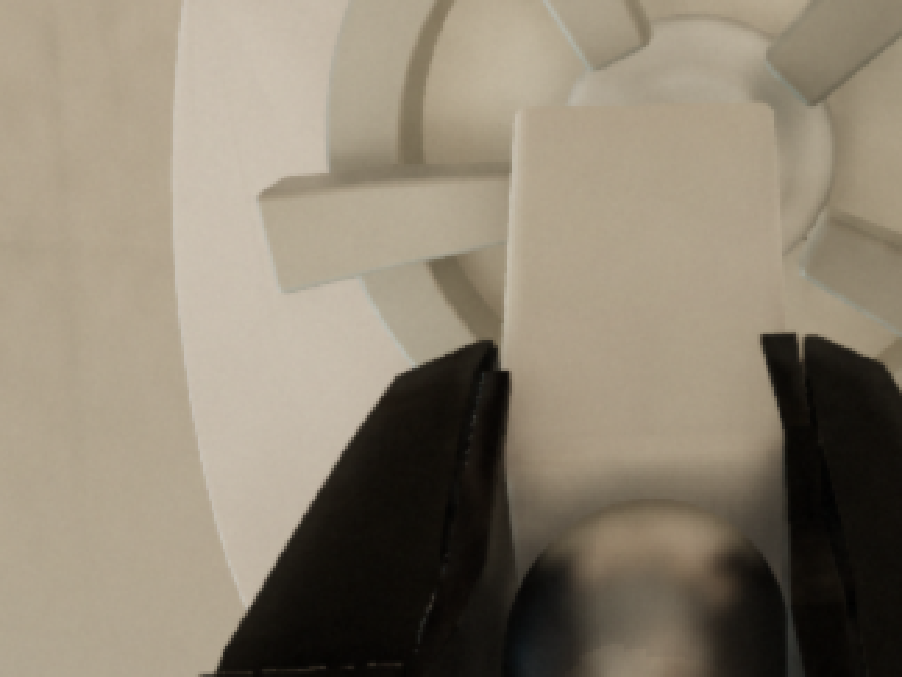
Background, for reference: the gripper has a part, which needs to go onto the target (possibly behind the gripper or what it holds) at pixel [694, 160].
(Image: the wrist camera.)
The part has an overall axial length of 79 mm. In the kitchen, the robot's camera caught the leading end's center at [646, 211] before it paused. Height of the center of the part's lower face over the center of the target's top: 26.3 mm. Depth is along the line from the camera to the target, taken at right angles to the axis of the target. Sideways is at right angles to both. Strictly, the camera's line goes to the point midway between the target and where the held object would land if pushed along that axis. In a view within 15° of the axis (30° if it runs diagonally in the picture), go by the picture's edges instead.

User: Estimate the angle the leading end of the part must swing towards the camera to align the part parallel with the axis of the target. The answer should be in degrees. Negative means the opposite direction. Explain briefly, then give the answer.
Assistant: Leading end at [646, 211]
50 mm back along its center line: [647, 487]
If it were straight, that would be at [572, 387]
The difference has a component of 76.6 px further from the camera
At about 8.92 px/mm, that's 76.6 / 8.92 = 8.6 mm
Its rear end leans asin(8.6 / 50) = 10° that way, so its leading end points nearer to the camera
So: -10

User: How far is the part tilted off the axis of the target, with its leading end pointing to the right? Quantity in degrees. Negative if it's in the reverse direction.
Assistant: -13

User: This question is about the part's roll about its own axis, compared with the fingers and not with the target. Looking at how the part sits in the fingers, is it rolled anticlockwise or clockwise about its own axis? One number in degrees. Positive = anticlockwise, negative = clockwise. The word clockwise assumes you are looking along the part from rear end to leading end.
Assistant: -1

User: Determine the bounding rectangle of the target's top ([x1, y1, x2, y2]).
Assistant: [595, 60, 795, 256]

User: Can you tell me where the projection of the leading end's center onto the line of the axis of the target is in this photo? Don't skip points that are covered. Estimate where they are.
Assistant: [675, 214]

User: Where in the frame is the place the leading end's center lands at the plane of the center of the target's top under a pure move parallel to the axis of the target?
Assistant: [669, 157]
